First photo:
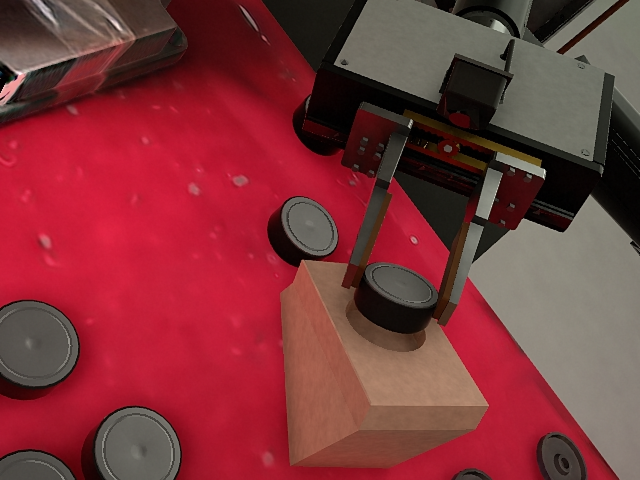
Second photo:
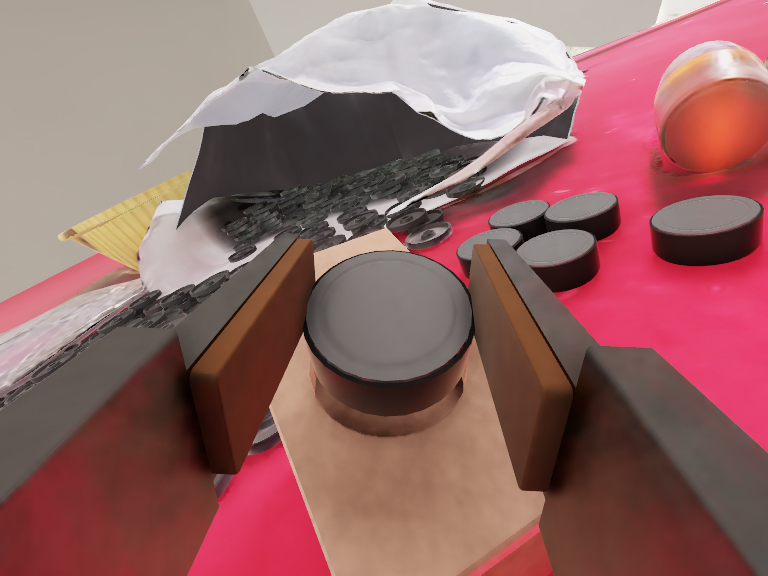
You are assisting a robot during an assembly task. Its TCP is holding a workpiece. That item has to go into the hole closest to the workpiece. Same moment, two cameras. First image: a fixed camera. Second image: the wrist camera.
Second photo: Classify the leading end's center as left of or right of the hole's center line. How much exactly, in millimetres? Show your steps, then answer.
Leading end at [389, 346], hole at [387, 361]
Gap along the axis ≈ 6.4 mm
Pushed straight in, it lands at [389, 362]
Its miss has a component of 1.8 px right
Scale that way ≈ 4.22 px/mm
Offset = 1.8 / 4.22 = 0.4 mm
Final answer: right, 0.4 mm
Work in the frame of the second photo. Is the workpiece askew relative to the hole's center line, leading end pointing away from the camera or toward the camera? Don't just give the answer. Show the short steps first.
If it were straight, the workpiece would be seen about 38° from end-on
It's seen about 34° from end-on
Its back end leans 38 - 34 = 4° toward the camera, so its leading end points away from the camera
Final answer: away
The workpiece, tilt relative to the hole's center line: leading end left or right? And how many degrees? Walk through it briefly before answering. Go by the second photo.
Leading end at [389, 346]
10 mm back along its center line: [388, 319]
If it were straight, that would be at [387, 316]
The difference has a component of 0.9 px right
At about 4.82 px/mm, that's 0.9 / 4.82 = 0.2 mm
Its back end leans asin(0.2 / 10) = 1° that way, so its leading end points left
Final answer: left, 1°
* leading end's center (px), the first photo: [390, 310]
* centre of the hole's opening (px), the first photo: [385, 322]
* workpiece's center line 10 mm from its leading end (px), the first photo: [398, 291]
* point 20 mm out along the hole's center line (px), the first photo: [402, 286]
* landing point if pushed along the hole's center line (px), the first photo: [384, 321]
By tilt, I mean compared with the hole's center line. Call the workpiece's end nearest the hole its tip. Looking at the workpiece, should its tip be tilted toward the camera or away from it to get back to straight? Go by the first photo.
away
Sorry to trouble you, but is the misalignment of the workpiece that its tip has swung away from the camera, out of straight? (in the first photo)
No
